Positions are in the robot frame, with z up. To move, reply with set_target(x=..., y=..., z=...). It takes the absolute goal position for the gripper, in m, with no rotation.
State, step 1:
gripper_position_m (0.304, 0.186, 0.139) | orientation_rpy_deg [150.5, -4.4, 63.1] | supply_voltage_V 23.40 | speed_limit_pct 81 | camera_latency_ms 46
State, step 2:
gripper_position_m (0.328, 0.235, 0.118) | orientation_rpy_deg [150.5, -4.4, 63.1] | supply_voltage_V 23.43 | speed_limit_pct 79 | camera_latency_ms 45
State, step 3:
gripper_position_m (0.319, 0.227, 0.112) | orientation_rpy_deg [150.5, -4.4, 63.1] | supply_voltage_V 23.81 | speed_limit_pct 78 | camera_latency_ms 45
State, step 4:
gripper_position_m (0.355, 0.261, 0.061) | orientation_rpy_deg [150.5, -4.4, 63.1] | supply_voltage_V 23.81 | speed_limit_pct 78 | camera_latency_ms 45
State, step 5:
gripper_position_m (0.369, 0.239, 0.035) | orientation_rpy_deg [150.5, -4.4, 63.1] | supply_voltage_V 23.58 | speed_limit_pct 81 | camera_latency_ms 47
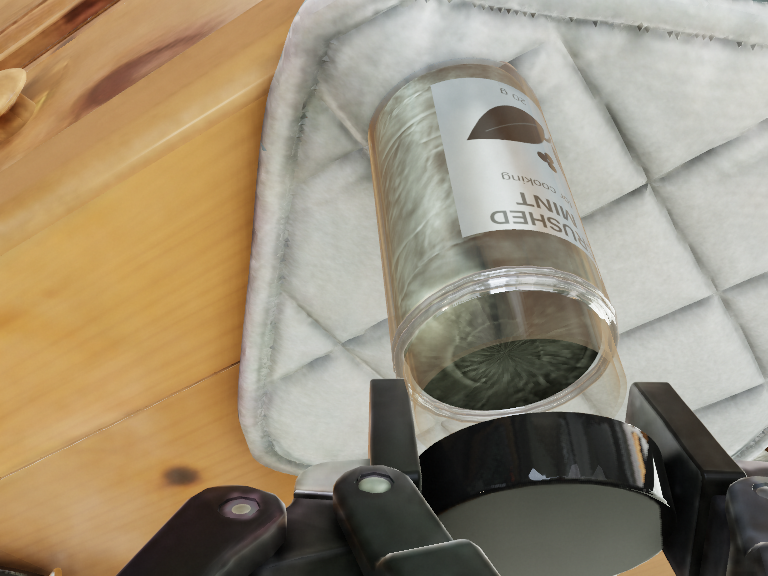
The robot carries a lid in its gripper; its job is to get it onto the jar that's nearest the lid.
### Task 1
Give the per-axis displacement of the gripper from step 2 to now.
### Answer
(0.041, 0.004, -0.083)

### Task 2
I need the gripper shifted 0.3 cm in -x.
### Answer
set_target(x=0.366, y=0.239, z=0.035)
